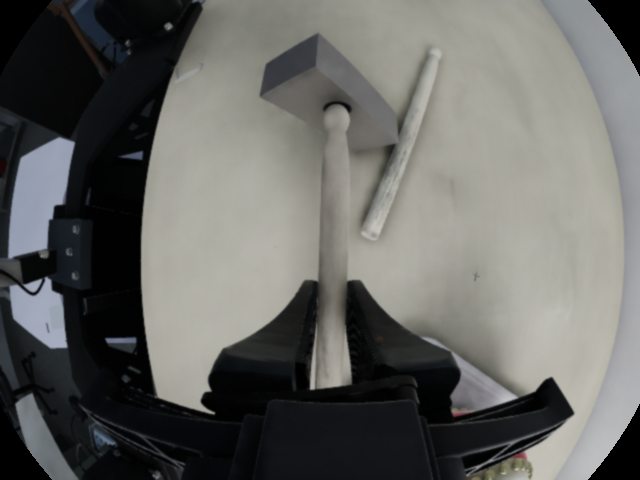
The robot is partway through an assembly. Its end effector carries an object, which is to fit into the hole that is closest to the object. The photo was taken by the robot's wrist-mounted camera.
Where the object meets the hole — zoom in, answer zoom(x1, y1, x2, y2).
zoom(280, 60, 400, 180)
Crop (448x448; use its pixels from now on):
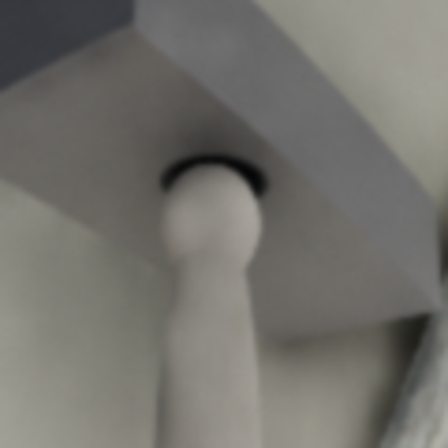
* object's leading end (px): (210, 169)
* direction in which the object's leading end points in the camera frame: [0.03, -1.00, 0.04]
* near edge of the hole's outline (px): (215, 156)
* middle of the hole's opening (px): (214, 183)
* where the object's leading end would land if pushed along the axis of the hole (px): (210, 158)
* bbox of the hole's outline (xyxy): [165, 157, 263, 207]

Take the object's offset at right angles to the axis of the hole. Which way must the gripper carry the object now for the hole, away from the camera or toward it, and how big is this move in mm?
Away from the camera, 7.4 mm.

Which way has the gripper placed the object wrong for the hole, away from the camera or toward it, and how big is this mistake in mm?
Toward the camera, 7.4 mm.
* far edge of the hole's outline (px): (213, 207)
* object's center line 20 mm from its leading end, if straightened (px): (207, 282)

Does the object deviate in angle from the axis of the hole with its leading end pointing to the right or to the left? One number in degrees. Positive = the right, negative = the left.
-1
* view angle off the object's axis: 56°
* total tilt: 1°
